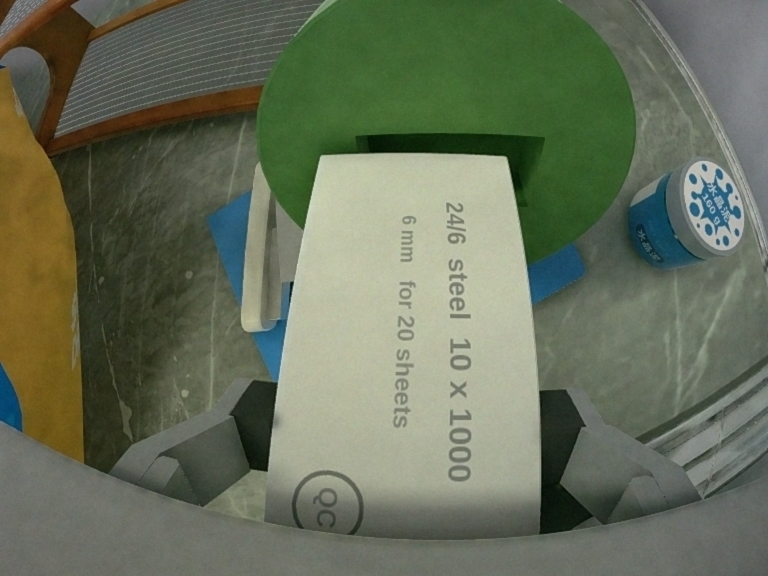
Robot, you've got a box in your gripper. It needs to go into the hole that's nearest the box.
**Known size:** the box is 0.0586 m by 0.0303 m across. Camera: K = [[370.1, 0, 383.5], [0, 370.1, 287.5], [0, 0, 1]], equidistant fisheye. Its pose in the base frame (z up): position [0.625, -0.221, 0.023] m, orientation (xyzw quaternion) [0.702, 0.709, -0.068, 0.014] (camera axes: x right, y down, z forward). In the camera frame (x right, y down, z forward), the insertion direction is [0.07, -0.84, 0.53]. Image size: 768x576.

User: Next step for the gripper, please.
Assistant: Swing the box's rear end 6.2 degrees towards the camera, pivoting on its leading end. Move the box 12 mm right and 3 mm towards the camera. Then slide it straight in.

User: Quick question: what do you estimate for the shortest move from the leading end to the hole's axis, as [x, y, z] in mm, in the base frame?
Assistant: [-1.8, 12.4, 3.3]

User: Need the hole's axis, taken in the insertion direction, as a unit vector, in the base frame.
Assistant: [-0.88, 0.00, -0.47]

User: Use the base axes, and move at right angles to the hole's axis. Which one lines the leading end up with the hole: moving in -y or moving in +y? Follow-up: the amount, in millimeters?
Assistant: +y, 12 mm

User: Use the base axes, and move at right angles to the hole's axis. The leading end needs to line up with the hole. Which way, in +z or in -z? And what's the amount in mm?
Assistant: +z, 3 mm

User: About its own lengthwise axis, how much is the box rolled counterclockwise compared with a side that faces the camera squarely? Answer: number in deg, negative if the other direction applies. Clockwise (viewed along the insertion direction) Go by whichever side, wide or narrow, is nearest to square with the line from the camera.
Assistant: 0.8

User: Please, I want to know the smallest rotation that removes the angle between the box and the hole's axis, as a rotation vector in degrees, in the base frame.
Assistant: [0, -6, 0]

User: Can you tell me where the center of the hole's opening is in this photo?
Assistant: [450, 172]

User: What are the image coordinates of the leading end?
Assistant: [413, 185]

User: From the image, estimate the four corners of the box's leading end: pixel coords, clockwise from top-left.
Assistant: [320, 154], [507, 155], [491, 214], [336, 212]

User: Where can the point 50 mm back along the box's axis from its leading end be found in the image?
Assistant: [410, 324]

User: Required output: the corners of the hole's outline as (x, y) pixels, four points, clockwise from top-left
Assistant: [354, 135], [545, 137], [528, 206], [367, 206]

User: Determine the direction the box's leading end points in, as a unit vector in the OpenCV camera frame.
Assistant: [0.06, -0.90, 0.44]

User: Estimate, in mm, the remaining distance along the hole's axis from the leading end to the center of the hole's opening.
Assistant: 2 mm

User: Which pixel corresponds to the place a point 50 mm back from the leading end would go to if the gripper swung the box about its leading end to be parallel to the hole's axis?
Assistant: [410, 316]

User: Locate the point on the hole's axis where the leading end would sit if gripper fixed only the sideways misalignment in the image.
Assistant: [450, 176]

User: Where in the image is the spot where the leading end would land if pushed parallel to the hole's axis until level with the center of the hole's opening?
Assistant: [413, 180]
